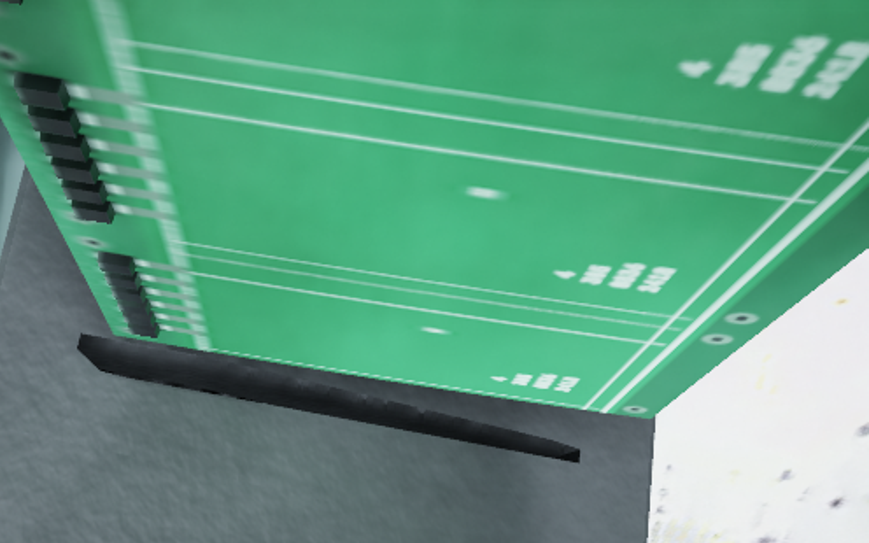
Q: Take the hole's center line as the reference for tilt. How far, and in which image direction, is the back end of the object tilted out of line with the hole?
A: 15° to the left
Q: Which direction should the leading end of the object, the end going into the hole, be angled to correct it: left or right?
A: left
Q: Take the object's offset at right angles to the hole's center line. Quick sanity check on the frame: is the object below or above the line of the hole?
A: Above
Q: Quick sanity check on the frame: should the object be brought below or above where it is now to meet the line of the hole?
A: Below
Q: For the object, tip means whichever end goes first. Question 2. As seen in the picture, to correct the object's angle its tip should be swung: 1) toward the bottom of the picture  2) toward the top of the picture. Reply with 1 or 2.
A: 2
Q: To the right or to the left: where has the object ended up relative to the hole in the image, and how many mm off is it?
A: To the right, 2.4 mm
